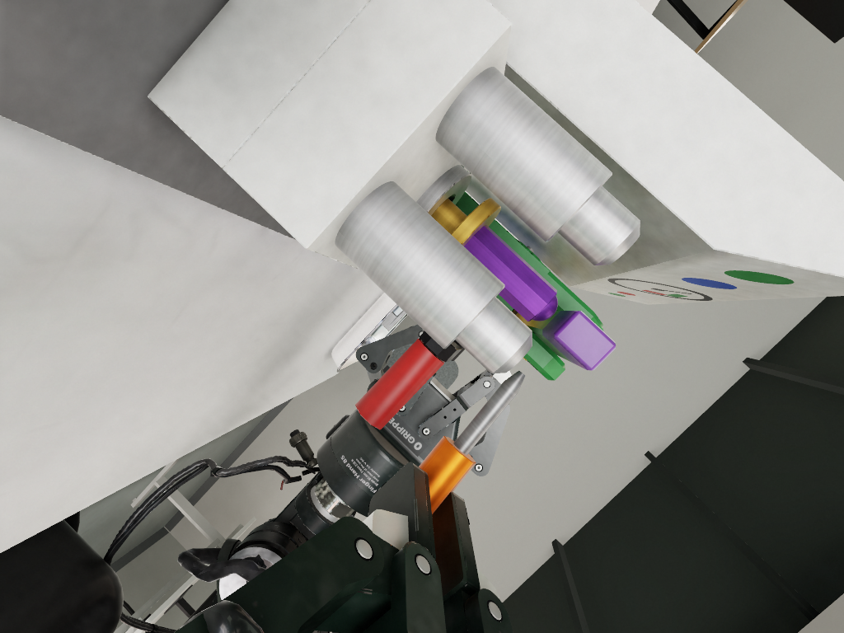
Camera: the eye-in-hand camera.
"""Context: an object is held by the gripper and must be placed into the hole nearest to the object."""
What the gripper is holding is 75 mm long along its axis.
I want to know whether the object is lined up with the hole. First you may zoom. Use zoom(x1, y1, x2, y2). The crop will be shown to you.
zoom(460, 340, 570, 450)
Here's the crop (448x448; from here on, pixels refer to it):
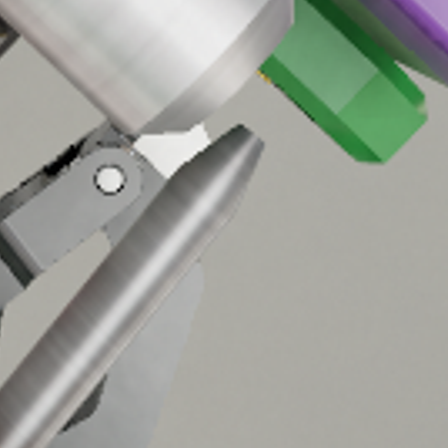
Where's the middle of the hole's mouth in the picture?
(261, 71)
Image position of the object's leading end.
(252, 133)
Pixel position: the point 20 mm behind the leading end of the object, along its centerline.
(100, 321)
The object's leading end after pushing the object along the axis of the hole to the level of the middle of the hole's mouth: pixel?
(289, 95)
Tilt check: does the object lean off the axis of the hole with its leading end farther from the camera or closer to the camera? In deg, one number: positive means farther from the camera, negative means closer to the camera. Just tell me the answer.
+4
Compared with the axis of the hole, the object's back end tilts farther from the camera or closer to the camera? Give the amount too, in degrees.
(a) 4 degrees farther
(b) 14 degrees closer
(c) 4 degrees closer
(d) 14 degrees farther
c
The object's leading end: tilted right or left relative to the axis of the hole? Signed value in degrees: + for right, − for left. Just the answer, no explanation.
-5
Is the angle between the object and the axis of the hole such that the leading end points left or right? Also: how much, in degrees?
5 degrees left
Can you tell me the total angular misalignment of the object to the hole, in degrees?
6
